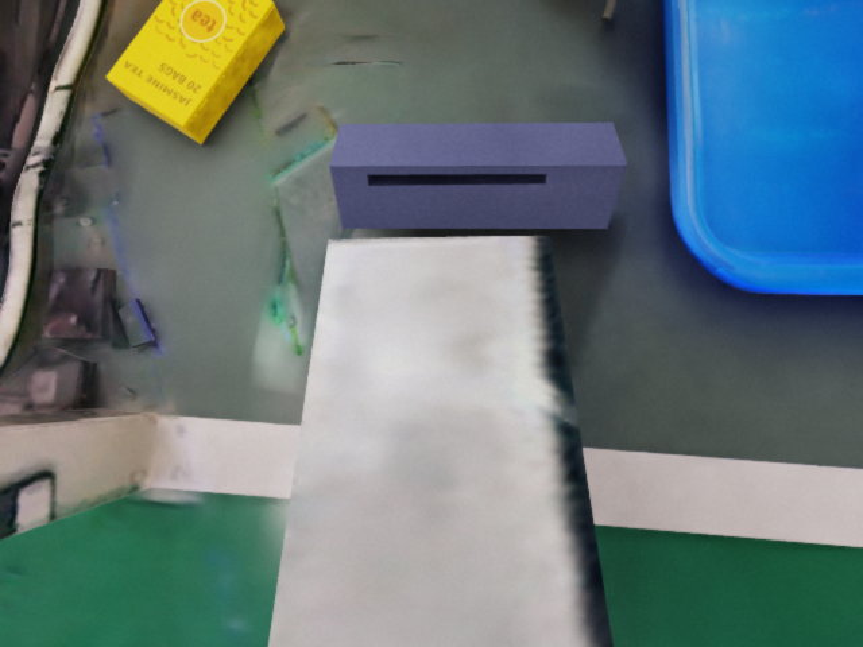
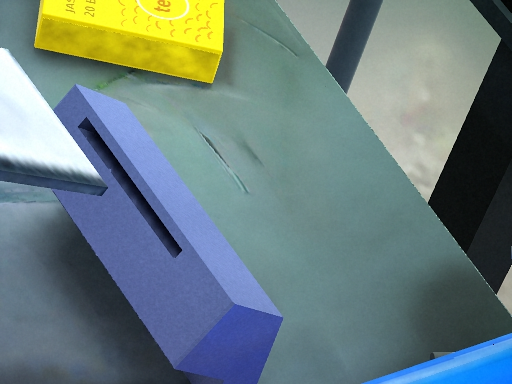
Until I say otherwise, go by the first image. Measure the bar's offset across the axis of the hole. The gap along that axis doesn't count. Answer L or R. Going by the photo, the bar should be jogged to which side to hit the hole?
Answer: R
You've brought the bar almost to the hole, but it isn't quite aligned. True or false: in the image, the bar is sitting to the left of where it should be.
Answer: True
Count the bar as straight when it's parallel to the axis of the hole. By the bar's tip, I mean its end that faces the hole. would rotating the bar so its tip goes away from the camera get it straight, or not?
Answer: yes
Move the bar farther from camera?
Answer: Yes
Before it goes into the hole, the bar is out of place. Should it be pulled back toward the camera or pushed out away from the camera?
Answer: Pushed out
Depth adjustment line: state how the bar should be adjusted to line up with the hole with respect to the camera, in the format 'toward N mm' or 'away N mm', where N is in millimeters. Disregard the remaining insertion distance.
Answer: away 12.4 mm
